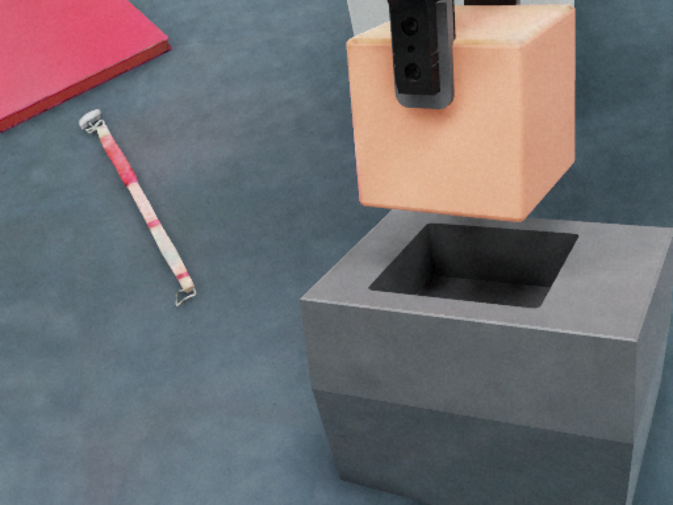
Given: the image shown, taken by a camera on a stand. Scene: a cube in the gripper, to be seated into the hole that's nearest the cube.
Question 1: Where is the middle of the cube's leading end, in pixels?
(470, 184)
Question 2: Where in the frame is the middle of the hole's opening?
(476, 260)
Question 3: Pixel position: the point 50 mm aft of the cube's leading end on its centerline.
(465, 64)
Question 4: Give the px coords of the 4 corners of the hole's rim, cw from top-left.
(428, 222), (580, 234), (538, 309), (366, 289)
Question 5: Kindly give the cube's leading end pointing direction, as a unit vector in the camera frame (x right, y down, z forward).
[0.10, 0.91, 0.41]
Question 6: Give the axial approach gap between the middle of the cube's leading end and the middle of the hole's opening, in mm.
31.2 mm
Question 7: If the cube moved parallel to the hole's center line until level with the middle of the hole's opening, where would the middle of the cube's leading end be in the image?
(473, 253)
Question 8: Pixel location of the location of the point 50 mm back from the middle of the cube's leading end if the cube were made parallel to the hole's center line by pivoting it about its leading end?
(464, 64)
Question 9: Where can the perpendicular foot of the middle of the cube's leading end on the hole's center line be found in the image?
(473, 191)
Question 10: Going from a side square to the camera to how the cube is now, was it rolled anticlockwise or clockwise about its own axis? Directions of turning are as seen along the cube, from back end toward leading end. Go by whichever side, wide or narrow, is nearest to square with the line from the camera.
clockwise
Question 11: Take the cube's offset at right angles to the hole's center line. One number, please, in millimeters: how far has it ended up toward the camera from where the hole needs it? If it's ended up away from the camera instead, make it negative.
-7.9 mm
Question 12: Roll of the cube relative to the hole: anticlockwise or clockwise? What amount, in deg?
clockwise, 3°
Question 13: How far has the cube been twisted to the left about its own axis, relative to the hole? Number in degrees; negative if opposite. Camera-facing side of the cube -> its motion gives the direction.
3
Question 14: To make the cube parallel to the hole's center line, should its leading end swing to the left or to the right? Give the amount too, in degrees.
right, 1°
